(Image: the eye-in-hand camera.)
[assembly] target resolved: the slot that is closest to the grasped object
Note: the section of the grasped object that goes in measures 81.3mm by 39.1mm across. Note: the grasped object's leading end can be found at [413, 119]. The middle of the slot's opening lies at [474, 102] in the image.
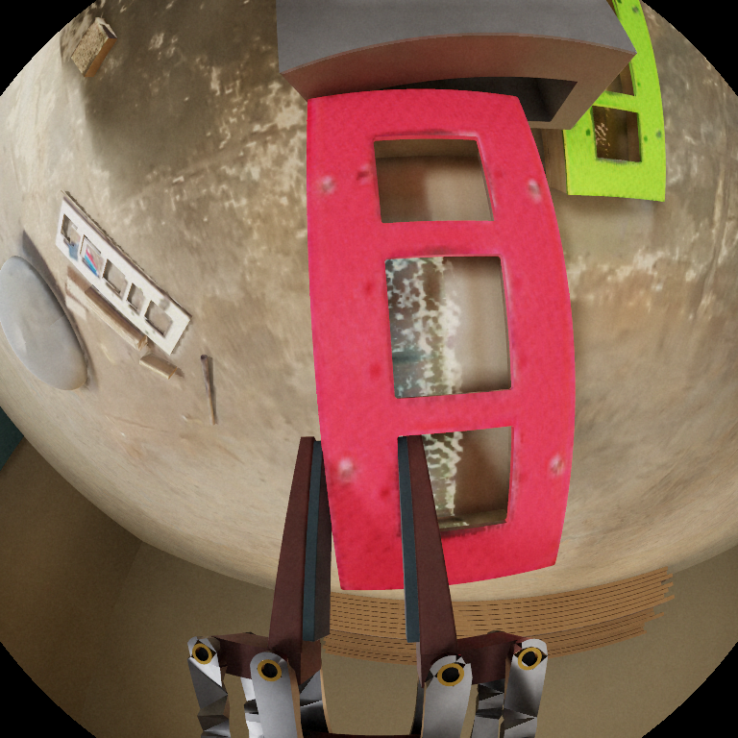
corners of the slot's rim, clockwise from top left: [369, 91], [577, 81], [550, 121], [387, 132]
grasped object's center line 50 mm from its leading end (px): [429, 219]
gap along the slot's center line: 6.6 mm
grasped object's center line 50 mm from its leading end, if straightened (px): [433, 227]
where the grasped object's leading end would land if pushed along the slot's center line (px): [411, 108]
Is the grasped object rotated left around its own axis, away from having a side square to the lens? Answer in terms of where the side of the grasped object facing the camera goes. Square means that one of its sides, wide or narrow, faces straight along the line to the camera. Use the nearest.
no
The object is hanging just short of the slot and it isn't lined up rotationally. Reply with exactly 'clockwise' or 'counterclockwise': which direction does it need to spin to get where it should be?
counterclockwise
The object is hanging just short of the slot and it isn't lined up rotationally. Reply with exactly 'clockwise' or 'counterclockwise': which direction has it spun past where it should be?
clockwise
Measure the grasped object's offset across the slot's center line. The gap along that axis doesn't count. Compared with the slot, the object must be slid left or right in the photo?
Right
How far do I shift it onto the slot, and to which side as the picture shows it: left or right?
27.5 mm to the right
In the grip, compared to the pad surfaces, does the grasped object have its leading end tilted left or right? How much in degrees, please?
left, 0.1°
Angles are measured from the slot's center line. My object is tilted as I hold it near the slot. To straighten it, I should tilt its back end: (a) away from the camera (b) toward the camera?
a
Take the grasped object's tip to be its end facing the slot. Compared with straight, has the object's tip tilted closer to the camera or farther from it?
Farther from the camera.
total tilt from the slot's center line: 12.5°
